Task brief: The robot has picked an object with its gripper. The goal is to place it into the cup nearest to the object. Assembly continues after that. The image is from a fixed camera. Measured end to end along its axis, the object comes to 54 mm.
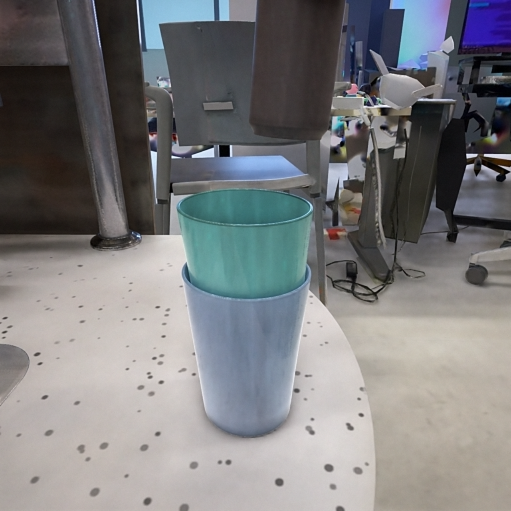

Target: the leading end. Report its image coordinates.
(287, 136)

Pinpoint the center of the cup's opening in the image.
(245, 205)

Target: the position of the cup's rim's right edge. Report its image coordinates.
(310, 205)

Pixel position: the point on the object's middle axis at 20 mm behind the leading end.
(293, 74)

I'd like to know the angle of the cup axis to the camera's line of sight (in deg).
74

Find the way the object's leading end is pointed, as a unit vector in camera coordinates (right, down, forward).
[-0.08, 0.93, 0.36]

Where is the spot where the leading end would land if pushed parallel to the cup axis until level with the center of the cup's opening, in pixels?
(285, 198)

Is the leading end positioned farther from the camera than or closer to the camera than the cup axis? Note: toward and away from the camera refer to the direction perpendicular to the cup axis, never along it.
Farther

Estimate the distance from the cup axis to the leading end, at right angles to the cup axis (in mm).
18
